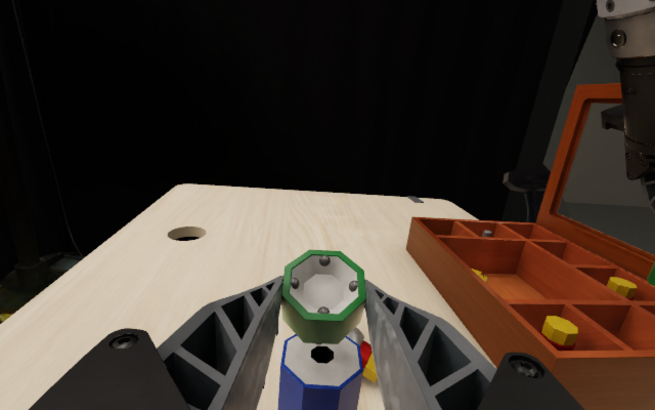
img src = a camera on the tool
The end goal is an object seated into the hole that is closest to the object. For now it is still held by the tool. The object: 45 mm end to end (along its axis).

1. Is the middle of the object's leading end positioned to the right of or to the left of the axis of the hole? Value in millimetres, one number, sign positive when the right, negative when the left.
-2.6
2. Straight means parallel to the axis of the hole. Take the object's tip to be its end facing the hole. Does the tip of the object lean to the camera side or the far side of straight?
It leans to the far side, by 24°.
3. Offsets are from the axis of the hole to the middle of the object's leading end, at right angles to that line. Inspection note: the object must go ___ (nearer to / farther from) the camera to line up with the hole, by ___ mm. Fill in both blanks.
Nearer to, 2.8 mm
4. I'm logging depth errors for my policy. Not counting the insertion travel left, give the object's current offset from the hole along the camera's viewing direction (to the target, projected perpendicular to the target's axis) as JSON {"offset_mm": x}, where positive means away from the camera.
{"offset_mm": 2.8}
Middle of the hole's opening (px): (322, 354)
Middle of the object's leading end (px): (318, 338)
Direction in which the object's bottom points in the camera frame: [-0.07, 0.74, 0.67]
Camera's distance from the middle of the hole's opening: 16.1 cm
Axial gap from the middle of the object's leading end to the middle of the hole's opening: 5.8 mm
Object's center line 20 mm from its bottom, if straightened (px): (322, 301)
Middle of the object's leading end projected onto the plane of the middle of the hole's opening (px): (317, 349)
